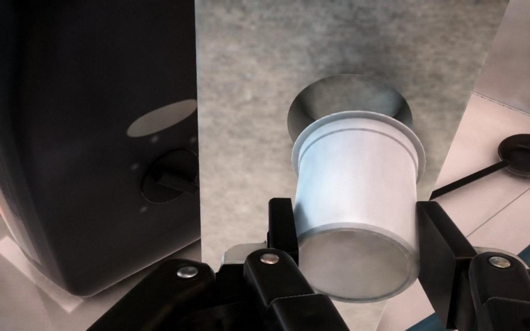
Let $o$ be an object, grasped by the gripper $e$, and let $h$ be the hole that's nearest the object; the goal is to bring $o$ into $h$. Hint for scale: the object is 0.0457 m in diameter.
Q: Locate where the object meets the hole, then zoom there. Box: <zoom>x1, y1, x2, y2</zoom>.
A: <zoom>200, 0, 530, 330</zoom>
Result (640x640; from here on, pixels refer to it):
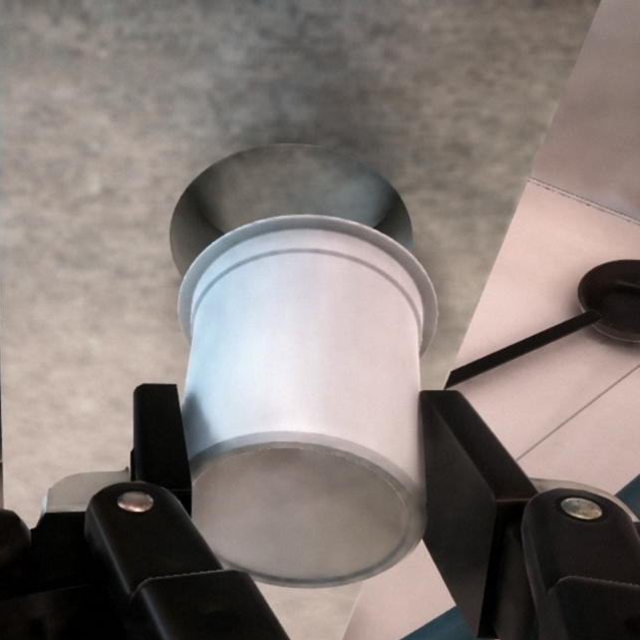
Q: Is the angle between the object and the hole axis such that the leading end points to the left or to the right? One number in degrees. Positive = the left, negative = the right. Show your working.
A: Leading end at [305, 311]
30 mm back along its center line: [298, 439]
If it were straight, that would be at [299, 438]
The difference has a component of 1.2 px to the left
At about 6.35 px/mm, that's 1.2 / 6.35 = 0.2 mm
Its rear end leans asin(0.2 / 30) = 0° that way
Answer: 0
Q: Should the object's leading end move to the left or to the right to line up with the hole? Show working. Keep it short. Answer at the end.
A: Leading end at [305, 311], hole at [288, 244]
Gap along the axis ≈ 19.4 mm
Pushed straight in, it lands at [307, 243]
Its miss has a component of 19.2 px to the right
Scale that way ≈ 5.24 px/mm
Offset = 19.2 / 5.24 = 3.7 mm
Answer: Left
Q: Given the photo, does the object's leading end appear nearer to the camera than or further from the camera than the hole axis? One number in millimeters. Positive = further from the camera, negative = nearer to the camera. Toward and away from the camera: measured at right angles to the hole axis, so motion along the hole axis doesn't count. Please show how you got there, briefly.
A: Leading end at [305, 311], hole at [288, 244]
Gap along the axis ≈ 19.4 mm
Pushed straight in, it lands at [307, 243]
Its miss has a component of 1.5 px nearer to the camera
Scale that way ≈ 4.03 px/mm
Offset = 1.5 / 4.03 = 0.4 mm
Answer: -0.4
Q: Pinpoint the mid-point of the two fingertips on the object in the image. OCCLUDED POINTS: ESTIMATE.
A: [291, 436]
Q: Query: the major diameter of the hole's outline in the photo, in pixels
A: 243 px
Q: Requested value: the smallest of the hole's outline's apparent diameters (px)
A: 187 px
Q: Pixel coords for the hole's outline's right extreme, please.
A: [412, 249]
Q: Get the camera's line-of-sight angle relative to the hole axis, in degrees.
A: 39°
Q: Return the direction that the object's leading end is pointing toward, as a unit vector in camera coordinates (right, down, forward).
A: [0.15, -0.68, 0.71]
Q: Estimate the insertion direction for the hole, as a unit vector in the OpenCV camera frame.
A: [0.15, -0.68, 0.72]
